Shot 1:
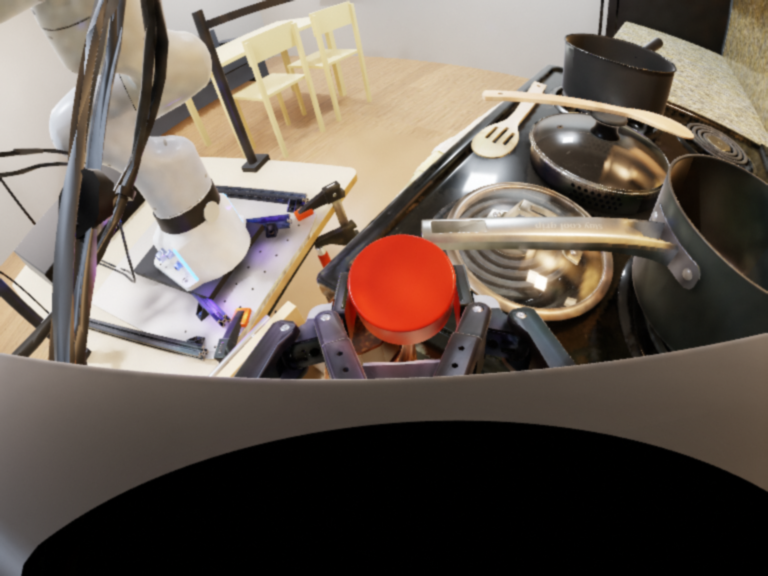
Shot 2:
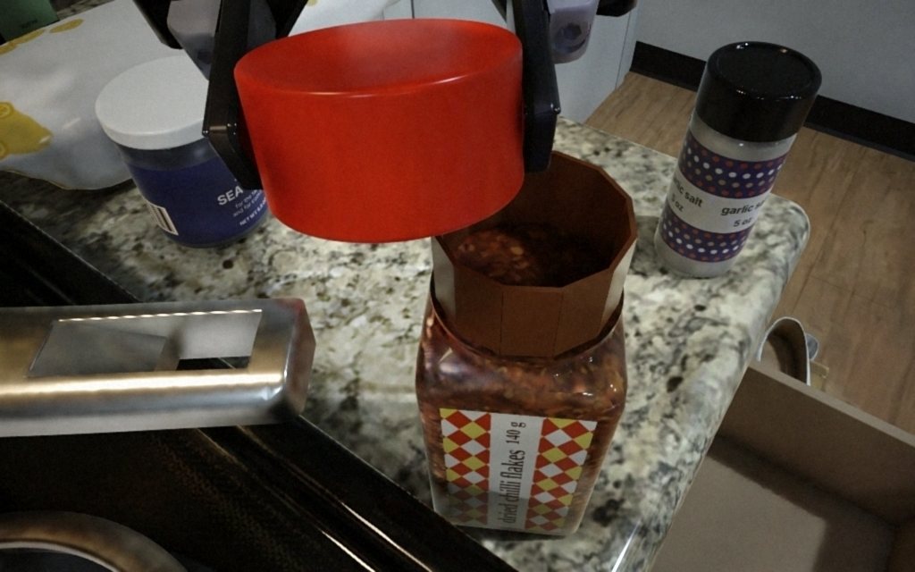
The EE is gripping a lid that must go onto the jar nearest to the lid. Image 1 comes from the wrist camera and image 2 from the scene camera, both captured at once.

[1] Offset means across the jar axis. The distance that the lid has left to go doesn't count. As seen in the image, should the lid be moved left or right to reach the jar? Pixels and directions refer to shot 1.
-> Left

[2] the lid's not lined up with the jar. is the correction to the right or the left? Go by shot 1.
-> to the left

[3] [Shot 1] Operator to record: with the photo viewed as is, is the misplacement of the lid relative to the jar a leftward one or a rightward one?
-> Rightward

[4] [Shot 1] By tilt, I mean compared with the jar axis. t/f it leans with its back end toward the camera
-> true
